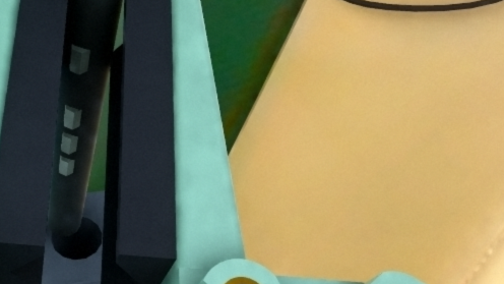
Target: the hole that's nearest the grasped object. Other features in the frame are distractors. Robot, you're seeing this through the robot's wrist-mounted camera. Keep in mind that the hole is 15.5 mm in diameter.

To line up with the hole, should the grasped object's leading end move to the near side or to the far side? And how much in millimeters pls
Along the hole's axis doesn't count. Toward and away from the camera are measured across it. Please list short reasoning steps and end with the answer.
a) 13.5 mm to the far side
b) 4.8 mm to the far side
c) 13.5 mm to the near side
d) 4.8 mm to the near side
Leading end at (63, 223), hole at (76, 237)
Gap along the axis ≈ 0.8 mm
Pushed straight in, it lands at (63, 224)
Its miss has a component of 13.4 px to the far side
Scale that way ≈ 2.78 px/mm
Offset = 13.4 / 2.78 = 4.8 mm
Final answer: d
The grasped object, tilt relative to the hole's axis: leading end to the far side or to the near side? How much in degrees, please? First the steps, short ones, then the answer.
If it were straight, the grasped object would be seen about 34° from end-on
It's seen about 28° from end-on
Its tail end leans 34 - 28 = 6° to the near side, so its leading end points to the far side
Final answer: far side, 6°
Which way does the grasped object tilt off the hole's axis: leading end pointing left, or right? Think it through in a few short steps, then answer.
Leading end at (63, 223)
50 mm back along its center line: (76, 122)
If it were straight, that would be at (55, 105)
The difference has a component of 20.0 px right
At about 4.28 px/mm, that's 20.0 / 4.28 = 4.7 mm
Its tail end leans asin(4.7 / 50) = 5° that way, so its leading end points left
Final answer: left
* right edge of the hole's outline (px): (102, 235)
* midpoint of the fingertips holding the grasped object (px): (91, 29)
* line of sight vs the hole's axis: 32°
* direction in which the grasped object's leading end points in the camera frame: [-0.12, 0.52, 0.84]
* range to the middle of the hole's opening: 17.7 cm
